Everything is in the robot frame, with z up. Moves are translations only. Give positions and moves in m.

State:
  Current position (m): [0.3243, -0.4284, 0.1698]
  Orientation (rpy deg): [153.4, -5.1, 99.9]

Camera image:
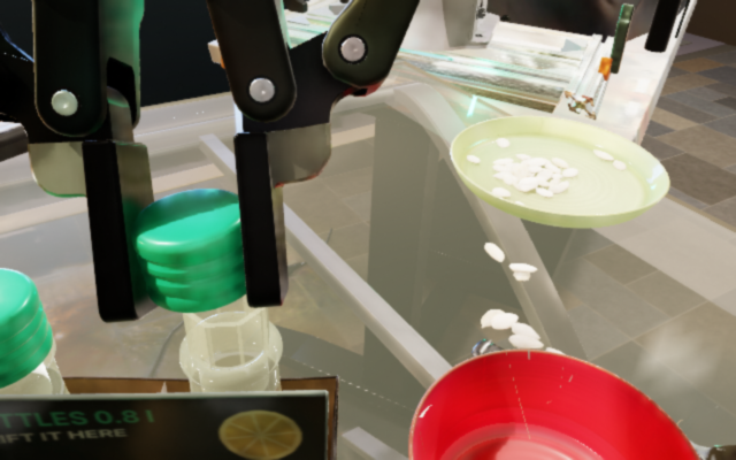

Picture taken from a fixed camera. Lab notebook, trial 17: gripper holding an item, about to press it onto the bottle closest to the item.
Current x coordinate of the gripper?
0.3243 m

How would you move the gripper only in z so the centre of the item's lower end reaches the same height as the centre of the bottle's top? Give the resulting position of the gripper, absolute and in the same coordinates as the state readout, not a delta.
[0.3243, -0.4284, 0.1630]

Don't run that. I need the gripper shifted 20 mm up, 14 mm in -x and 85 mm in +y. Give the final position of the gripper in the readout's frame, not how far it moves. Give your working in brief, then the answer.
Now at [0.3243, -0.4284, 0.1698]
Move by [-0.0140, 0.0850, 0.0200]
x: 0.3243 - 0.0140 = 0.3103
y: -0.4284 + 0.0850 = -0.3434
z: 0.1698 + 0.0200 = 0.1898
So: [0.3103, -0.3434, 0.1898]
